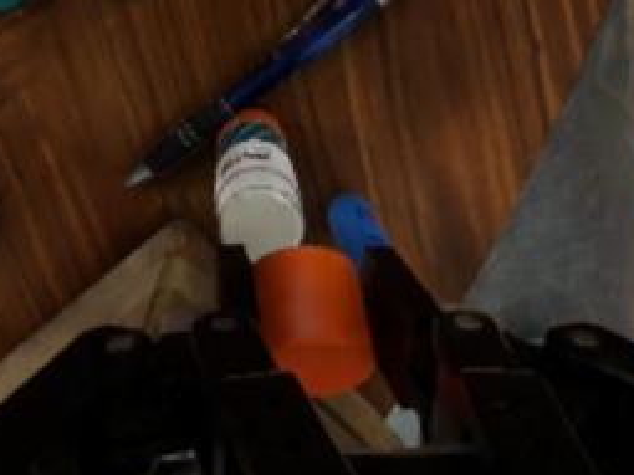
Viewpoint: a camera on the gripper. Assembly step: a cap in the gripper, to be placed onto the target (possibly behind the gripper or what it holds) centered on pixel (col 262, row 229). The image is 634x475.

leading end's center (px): (299, 278)
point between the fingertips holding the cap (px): (299, 282)
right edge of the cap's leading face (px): (357, 272)
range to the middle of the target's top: 19.7 cm
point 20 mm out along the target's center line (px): (264, 258)
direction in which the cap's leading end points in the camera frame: [-0.03, -0.78, 0.63]
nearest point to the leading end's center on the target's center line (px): (266, 274)
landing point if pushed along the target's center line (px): (290, 233)
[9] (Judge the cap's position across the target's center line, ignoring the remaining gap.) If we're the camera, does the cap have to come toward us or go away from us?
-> toward us
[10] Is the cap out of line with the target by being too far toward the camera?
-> No
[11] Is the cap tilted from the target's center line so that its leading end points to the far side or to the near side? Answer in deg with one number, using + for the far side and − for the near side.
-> -30
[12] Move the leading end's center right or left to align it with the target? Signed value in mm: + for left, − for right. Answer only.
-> +8.0
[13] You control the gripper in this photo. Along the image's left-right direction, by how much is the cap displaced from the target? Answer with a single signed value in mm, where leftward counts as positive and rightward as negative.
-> -8.0 mm
